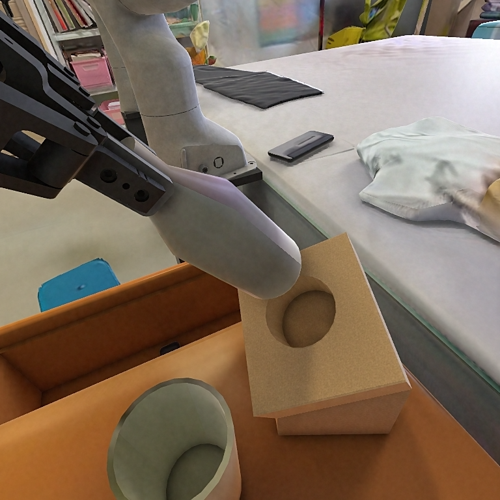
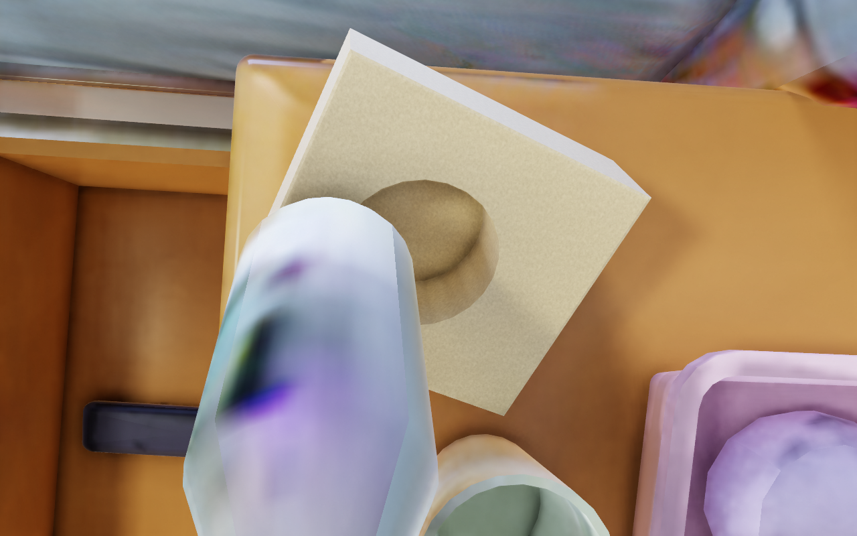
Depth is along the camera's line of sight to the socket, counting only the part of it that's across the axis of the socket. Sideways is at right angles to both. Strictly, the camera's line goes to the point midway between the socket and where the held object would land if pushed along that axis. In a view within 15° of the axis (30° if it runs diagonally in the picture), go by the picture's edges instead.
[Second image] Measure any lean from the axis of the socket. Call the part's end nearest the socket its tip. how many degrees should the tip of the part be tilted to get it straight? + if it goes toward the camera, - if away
-5.1°

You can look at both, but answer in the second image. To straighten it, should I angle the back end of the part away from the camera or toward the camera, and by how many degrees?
Toward the camera, 5.1 degrees

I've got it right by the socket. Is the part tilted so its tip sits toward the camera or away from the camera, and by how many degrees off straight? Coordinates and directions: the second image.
Tip toward the camera, 5.1°

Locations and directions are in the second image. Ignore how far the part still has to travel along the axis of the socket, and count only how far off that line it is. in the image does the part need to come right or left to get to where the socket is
right

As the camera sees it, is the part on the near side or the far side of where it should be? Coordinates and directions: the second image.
the near side

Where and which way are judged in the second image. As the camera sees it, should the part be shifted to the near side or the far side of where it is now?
the far side
